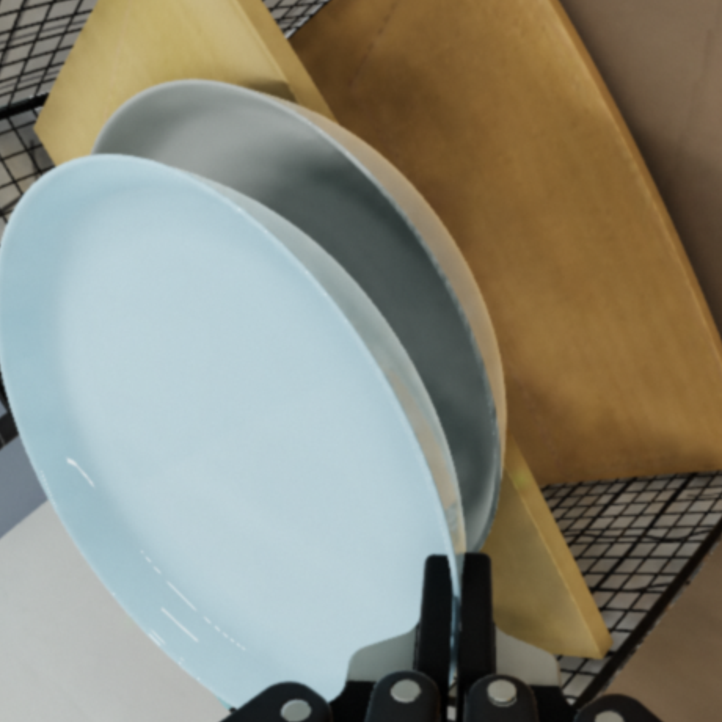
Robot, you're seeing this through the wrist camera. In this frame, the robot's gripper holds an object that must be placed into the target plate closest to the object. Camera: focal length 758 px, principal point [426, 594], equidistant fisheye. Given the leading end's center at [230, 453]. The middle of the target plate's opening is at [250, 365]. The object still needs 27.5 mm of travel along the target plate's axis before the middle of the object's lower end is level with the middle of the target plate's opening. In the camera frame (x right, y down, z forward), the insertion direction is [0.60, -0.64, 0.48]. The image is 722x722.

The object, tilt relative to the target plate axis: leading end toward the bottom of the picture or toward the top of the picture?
Down
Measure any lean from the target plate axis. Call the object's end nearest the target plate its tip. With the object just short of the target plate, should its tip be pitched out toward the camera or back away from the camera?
Out toward the camera
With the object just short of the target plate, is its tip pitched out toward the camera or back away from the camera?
Back away from the camera
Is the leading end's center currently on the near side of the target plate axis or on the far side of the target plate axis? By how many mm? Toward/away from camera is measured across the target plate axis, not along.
Near side, 8.9 mm
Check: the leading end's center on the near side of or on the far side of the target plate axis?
Near side
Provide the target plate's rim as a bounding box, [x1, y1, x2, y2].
[84, 87, 492, 588]
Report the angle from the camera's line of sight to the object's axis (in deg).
58°
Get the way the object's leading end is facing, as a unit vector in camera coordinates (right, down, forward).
[0.56, -0.57, 0.60]
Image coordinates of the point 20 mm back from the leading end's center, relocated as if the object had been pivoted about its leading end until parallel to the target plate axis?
[178, 493]
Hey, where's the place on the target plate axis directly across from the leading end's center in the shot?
[184, 412]
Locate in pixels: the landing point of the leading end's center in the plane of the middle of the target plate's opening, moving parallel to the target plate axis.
[295, 403]
